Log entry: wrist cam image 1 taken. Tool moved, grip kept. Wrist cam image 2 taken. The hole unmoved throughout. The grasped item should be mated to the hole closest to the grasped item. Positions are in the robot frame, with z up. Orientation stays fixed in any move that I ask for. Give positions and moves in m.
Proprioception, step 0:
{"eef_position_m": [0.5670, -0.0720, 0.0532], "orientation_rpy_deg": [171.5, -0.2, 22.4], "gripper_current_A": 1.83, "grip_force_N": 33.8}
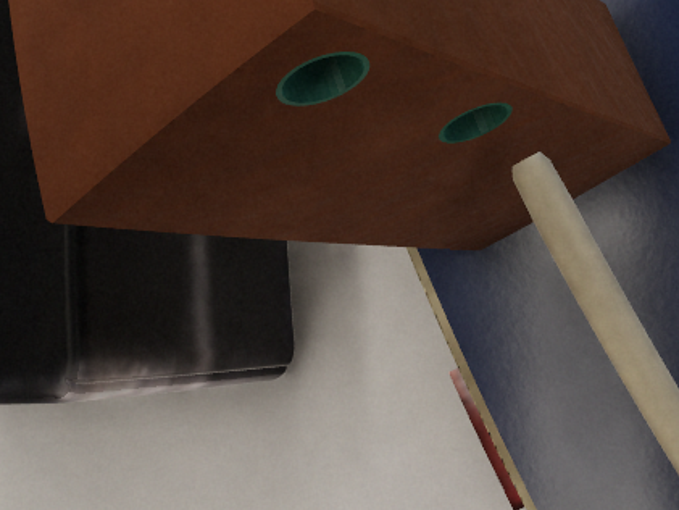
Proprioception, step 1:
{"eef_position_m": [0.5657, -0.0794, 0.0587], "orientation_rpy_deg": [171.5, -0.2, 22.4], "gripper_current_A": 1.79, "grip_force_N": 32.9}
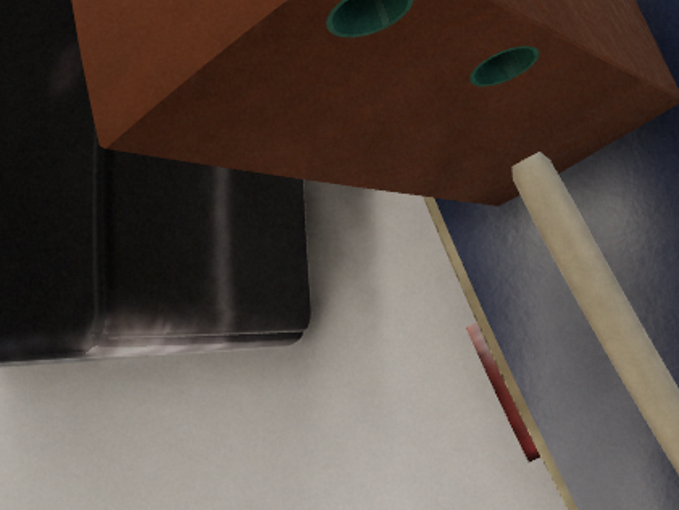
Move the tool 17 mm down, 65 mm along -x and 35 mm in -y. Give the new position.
[0.5007, -0.1144, 0.0417]
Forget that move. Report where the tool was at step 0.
[0.5670, -0.0720, 0.0532]
